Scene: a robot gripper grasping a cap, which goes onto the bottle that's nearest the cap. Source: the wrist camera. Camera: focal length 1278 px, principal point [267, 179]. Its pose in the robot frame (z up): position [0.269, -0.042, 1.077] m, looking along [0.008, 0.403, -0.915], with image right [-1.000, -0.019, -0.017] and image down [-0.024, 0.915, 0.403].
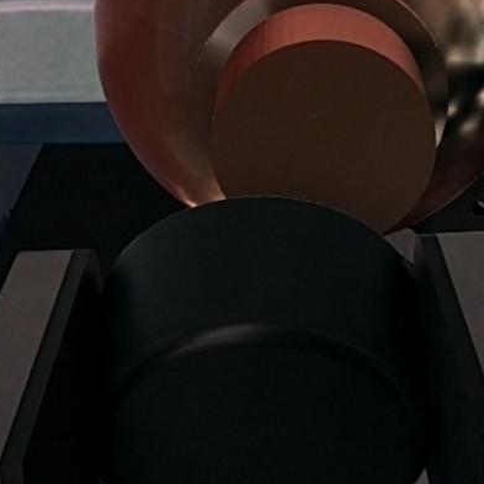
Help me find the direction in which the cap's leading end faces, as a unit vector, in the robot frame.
[0.03, -0.26, -0.97]
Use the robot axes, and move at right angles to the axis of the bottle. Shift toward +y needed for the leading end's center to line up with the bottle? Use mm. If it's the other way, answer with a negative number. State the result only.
-8
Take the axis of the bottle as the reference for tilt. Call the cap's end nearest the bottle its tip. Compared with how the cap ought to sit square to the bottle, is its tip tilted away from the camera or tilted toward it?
Toward it
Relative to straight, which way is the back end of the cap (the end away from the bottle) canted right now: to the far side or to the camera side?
Far side
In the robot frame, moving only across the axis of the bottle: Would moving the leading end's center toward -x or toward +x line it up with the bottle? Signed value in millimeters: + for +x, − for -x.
-6
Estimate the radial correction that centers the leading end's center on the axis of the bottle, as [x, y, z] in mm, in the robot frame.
[-6.3, -7.8, 0.0]
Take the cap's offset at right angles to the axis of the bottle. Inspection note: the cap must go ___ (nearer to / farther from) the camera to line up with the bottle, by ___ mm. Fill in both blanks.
Nearer to, 8 mm
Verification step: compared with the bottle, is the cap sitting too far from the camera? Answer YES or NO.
YES
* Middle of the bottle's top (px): [323, 148]
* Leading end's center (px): [260, 317]
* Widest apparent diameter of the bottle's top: 227 px
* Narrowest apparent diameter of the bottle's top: 209 px
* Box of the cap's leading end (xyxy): [99, 193, 420, 422]
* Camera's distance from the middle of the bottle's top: 14.1 cm
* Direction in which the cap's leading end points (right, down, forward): [-0.01, -0.62, 0.78]
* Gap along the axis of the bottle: 24 mm
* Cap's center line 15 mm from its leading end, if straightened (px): [256, 405]
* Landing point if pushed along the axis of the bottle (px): [264, 210]
